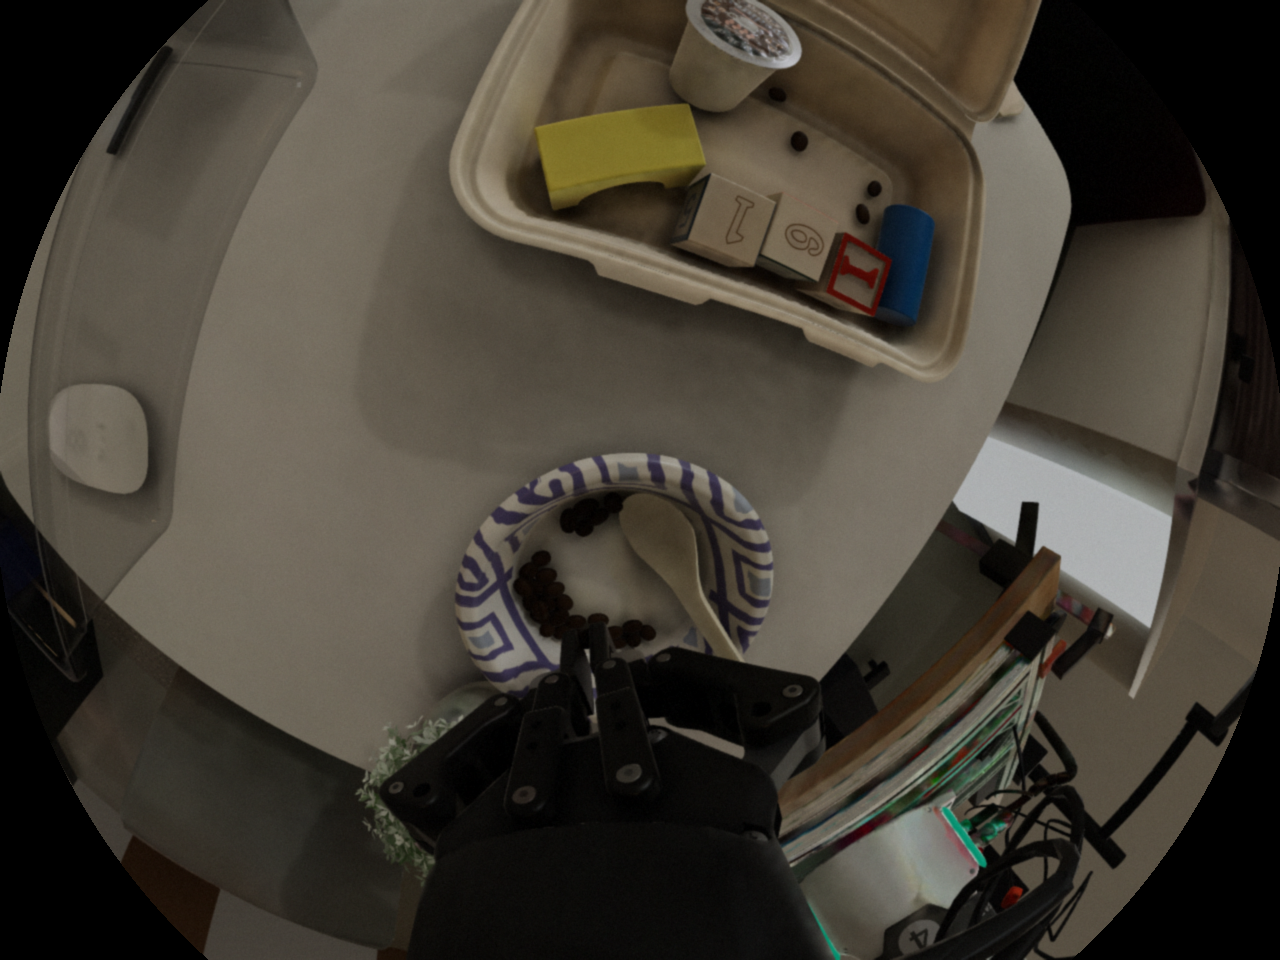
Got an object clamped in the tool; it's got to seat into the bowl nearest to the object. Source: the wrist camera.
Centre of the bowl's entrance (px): (623, 617)
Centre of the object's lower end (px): (587, 637)
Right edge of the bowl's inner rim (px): (759, 582)
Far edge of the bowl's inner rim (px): (643, 710)
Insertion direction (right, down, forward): [-0.21, -0.32, 0.93]
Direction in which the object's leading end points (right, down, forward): [-0.18, -0.05, 0.98]
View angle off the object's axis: 23°
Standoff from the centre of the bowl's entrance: 7.2 mm
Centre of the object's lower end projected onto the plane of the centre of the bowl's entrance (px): (585, 627)
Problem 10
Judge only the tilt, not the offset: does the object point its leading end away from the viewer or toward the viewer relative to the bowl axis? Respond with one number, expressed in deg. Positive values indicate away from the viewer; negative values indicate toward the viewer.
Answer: 16
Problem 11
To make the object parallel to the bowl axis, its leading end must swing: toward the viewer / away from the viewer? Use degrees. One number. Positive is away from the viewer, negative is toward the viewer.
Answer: -16
